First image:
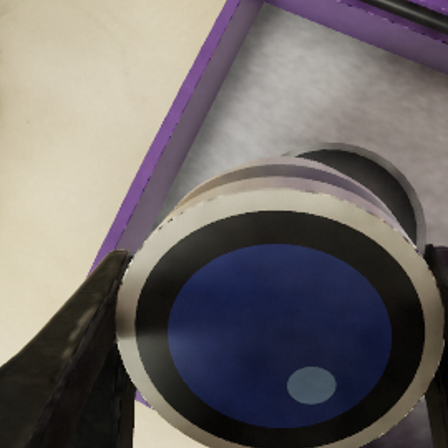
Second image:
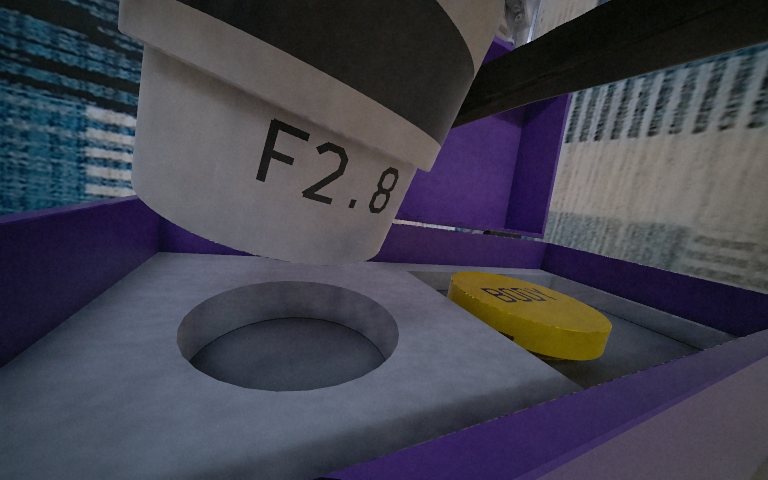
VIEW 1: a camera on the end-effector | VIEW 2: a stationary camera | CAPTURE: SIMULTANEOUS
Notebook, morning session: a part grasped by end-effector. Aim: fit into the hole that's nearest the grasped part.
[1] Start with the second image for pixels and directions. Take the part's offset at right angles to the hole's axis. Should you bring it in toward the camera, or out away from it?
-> Out away from it

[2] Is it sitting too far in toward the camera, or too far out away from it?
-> Too far in toward the camera

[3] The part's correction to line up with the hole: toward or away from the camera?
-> Away

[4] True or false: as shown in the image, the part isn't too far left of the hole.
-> False

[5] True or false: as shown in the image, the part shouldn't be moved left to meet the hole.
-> True

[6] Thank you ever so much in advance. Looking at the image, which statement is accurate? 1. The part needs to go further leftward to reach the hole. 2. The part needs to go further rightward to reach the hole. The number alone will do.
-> 2

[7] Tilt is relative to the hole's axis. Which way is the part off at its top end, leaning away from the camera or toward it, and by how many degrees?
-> Toward the camera, 13°

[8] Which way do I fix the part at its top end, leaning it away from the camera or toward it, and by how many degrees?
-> Away from the camera, 13°

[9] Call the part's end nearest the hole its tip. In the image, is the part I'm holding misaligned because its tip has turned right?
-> No

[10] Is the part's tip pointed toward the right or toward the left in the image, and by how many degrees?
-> Toward the left, 10°
